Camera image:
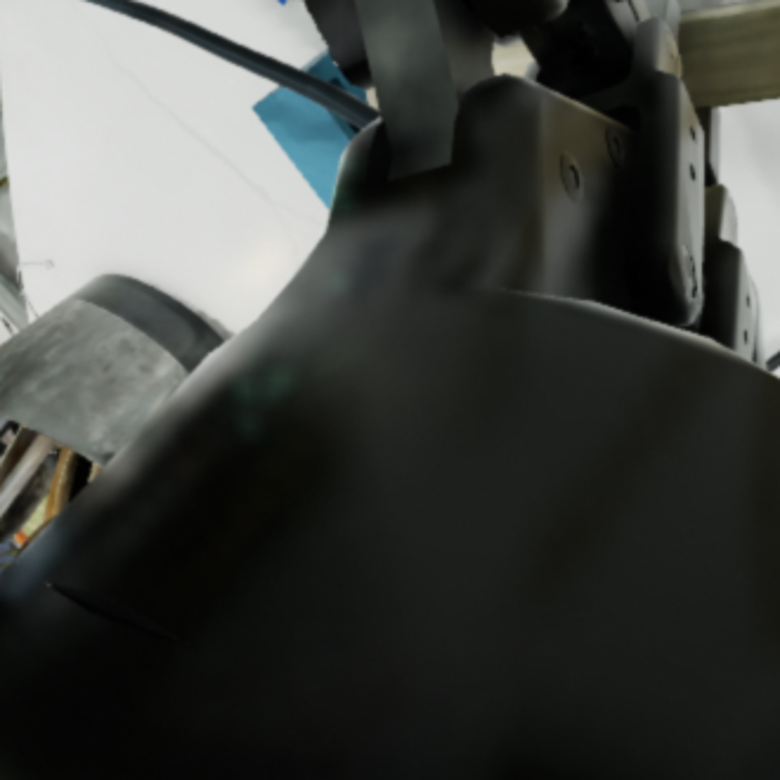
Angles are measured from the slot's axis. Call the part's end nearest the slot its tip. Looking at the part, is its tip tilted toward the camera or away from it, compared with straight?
away
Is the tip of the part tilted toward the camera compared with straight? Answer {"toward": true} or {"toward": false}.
{"toward": false}
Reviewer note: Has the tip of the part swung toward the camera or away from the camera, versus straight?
The tip has swung 12° away from the camera.
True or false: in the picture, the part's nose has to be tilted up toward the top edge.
False
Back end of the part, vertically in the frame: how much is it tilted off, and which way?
13°, down
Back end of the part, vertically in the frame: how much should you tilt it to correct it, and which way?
13°, up
